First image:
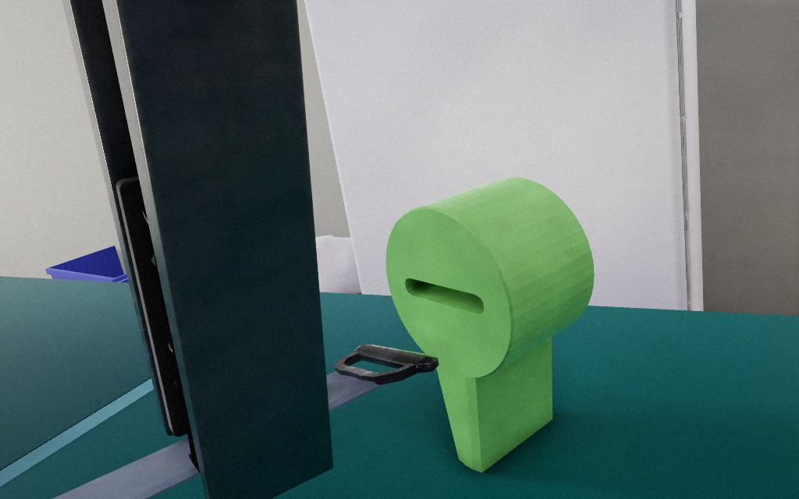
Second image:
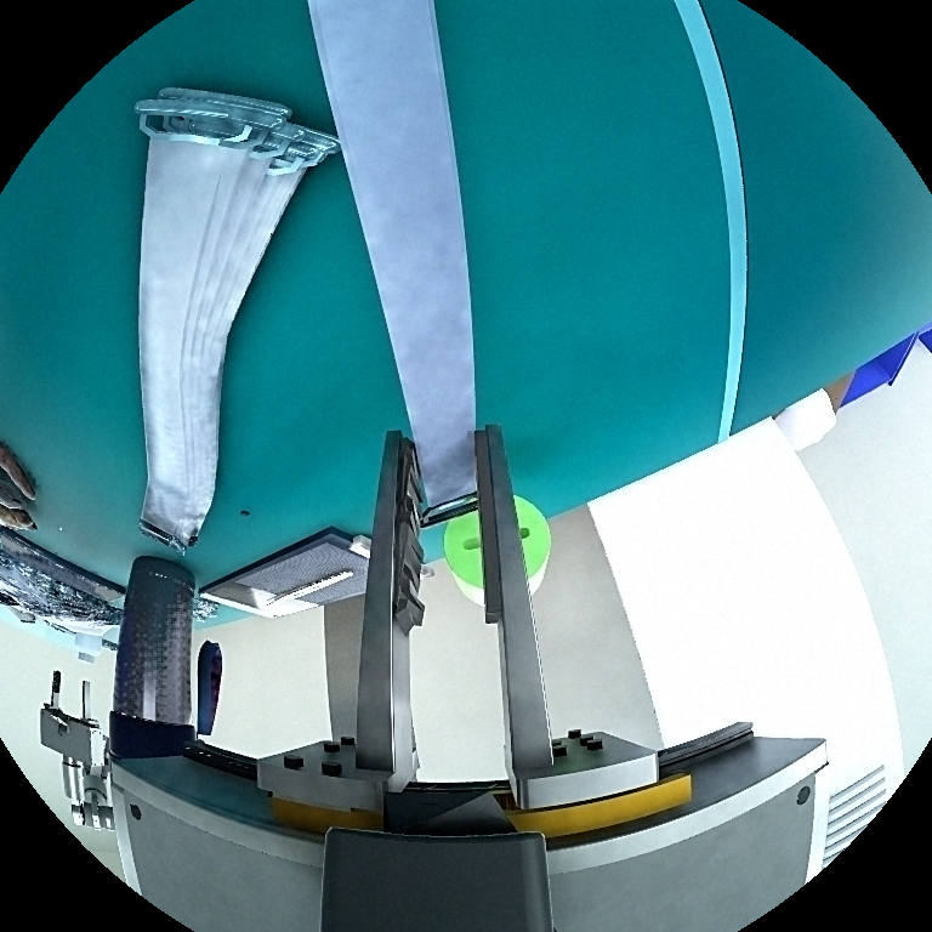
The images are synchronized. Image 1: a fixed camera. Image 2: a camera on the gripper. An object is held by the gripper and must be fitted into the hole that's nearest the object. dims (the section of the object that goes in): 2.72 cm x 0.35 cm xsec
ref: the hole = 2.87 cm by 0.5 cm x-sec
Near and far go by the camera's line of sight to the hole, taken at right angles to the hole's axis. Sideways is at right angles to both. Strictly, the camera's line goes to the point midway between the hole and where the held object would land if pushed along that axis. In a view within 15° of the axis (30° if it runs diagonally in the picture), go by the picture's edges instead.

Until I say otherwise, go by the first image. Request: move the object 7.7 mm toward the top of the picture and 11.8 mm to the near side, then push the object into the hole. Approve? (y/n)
No. That move goes the wrong way. Roll the object 10° clockwise, as seen from its tail end. Move the object 7.7 mm toward the top of the picture and 11.8 mm to the far side. Then push it straight in.
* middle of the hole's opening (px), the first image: [441, 295]
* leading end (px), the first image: [402, 353]
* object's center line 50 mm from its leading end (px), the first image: [158, 471]
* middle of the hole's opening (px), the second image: [496, 538]
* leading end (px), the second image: [454, 516]
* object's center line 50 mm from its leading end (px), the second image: [434, 426]
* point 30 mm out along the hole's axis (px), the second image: [492, 504]
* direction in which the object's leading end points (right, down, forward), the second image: [0.08, 0.56, 0.82]
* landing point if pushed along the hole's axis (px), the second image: [463, 543]
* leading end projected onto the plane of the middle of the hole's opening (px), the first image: [483, 310]
